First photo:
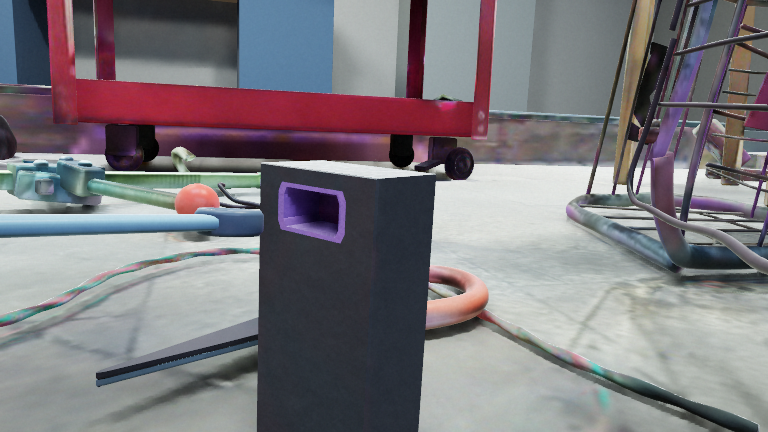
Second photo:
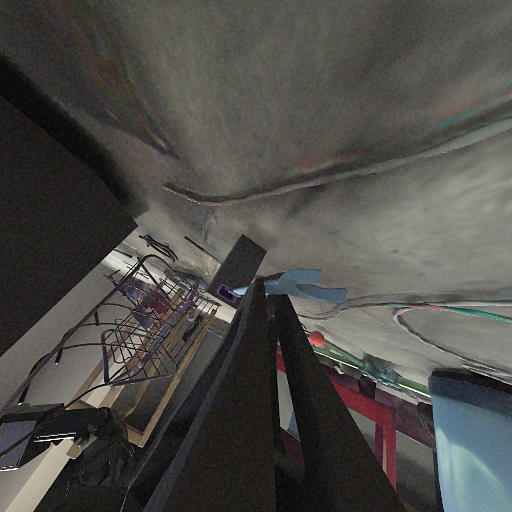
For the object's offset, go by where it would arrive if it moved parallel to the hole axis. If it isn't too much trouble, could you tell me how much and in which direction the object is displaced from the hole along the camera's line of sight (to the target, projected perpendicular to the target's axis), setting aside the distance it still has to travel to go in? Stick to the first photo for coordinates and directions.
2 mm away from the camera
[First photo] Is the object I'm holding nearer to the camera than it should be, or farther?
It's farther than it should be.
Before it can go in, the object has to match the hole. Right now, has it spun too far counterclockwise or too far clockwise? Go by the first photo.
counterclockwise
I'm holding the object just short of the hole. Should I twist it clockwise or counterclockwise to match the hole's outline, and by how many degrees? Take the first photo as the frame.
Clockwise, 4 degrees.
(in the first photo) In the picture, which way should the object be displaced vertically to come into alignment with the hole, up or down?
Up
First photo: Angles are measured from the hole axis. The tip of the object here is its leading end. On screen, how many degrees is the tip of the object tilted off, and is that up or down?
5°, down
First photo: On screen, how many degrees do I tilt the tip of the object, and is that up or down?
5°, up
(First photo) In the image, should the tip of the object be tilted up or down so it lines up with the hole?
up
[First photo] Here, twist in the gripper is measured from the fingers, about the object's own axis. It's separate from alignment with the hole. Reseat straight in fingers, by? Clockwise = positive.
-6°
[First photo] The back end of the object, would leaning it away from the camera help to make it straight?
Yes
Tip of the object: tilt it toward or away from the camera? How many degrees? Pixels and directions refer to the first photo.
Toward, 4°
